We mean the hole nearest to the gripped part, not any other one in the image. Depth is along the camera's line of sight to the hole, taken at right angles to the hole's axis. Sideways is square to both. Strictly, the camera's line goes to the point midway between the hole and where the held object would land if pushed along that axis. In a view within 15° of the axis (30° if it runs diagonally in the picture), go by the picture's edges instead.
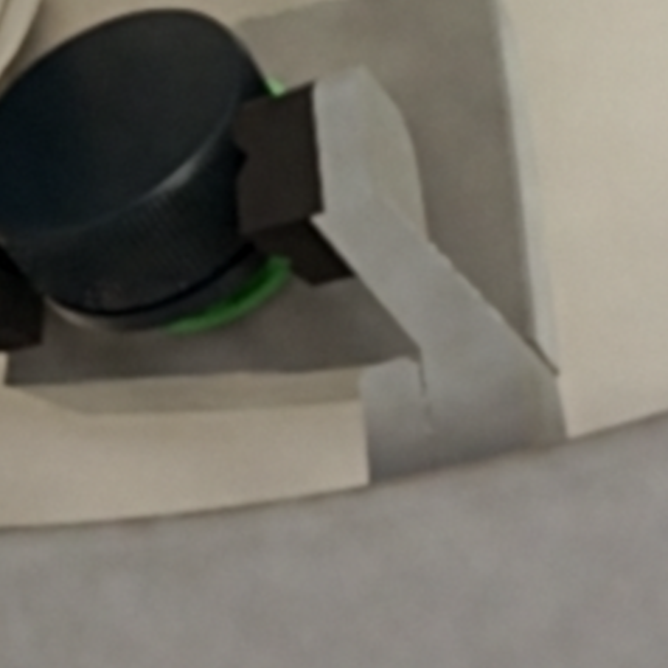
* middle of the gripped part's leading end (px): x=166, y=207
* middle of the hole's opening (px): x=190, y=194
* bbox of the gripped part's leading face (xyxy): [36, 98, 307, 332]
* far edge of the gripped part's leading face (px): x=91, y=154
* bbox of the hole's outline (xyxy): [76, 78, 314, 319]
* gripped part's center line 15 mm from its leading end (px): x=112, y=131
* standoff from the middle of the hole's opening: 30.0 mm
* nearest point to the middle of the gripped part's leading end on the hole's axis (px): x=99, y=119
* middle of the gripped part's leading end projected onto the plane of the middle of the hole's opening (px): x=254, y=272
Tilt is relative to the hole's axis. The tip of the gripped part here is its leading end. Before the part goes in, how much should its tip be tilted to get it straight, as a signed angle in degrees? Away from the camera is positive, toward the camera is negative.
+14°
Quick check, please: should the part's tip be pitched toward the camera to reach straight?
No
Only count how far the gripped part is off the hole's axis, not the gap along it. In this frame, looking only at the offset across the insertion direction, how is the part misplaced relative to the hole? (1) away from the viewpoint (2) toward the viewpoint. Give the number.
2
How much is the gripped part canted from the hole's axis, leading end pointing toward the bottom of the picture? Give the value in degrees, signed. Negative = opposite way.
12
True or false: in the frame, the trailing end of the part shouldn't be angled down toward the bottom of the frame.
False
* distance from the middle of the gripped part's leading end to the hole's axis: 18.7 mm
